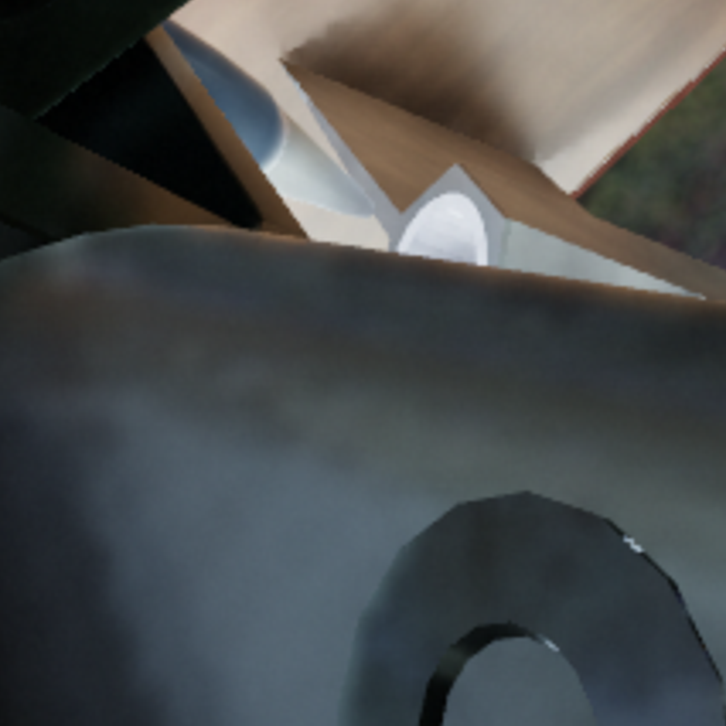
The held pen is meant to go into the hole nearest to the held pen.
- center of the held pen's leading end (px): (372, 212)
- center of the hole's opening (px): (433, 281)
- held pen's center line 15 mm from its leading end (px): (258, 143)
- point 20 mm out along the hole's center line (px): (239, 206)
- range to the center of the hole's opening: 13.8 cm
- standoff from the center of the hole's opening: 6.0 mm
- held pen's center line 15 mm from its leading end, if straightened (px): (229, 156)
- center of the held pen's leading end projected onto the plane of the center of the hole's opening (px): (426, 234)
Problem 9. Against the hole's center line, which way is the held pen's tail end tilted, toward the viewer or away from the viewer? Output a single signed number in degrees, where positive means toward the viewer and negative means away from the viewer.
15
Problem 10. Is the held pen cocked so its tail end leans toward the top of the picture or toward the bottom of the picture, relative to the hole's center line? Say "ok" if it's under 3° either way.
up
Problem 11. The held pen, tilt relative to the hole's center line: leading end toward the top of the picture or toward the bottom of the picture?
down
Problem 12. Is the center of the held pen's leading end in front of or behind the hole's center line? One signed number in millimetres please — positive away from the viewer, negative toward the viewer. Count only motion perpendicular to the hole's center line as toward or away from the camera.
3.4
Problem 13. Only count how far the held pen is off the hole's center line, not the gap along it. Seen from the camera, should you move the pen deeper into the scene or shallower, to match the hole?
Shallower
